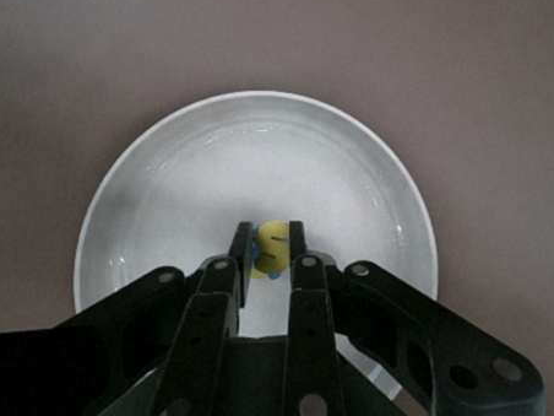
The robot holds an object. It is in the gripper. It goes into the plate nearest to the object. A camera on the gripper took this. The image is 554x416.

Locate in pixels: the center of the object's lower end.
(274, 245)
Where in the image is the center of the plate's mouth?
(259, 269)
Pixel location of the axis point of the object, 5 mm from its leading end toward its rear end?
(273, 246)
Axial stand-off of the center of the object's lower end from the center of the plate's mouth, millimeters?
6.1 mm
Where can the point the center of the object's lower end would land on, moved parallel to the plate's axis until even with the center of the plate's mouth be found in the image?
(274, 241)
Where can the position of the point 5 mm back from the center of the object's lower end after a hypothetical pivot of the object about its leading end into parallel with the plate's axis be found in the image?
(273, 248)
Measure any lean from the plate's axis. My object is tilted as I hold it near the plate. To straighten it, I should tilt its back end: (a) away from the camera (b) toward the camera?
a
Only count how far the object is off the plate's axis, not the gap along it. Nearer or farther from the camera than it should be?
nearer
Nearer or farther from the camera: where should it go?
farther
